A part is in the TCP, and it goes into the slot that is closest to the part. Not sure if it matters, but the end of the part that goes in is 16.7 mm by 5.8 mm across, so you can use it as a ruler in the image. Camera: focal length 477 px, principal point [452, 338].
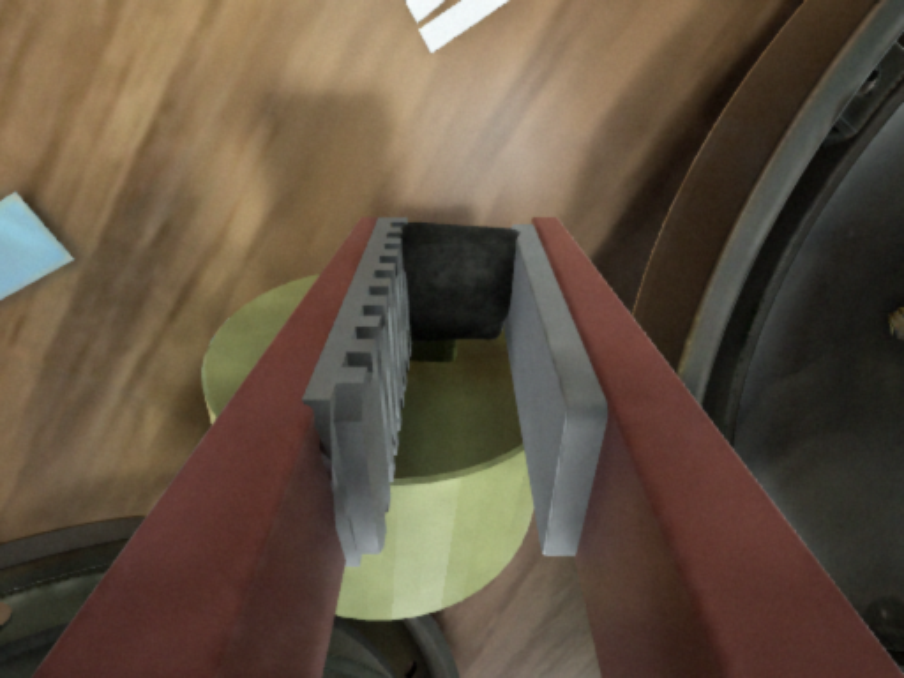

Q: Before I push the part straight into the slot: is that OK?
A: No. Swing the part's tail end 18° away from the camera, pivoting on its leading end. Move the part 9.5 mm left and 2.5 mm away from the camera. Then guide it straight in.
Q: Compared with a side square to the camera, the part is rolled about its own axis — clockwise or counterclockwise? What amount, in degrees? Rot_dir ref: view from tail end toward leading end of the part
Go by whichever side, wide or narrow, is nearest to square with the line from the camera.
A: counterclockwise, 6°
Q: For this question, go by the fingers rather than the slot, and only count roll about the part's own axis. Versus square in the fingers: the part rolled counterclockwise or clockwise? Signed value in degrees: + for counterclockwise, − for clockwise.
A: +1
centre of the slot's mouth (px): [395, 341]
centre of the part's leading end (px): [452, 334]
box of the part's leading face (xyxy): [404, 322, 498, 347]
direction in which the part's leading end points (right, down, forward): [-0.08, 0.63, 0.78]
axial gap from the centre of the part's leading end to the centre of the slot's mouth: 4.0 mm
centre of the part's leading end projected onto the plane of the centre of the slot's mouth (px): [450, 354]
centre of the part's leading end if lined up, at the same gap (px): [395, 322]
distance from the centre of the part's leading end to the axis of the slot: 9.9 mm
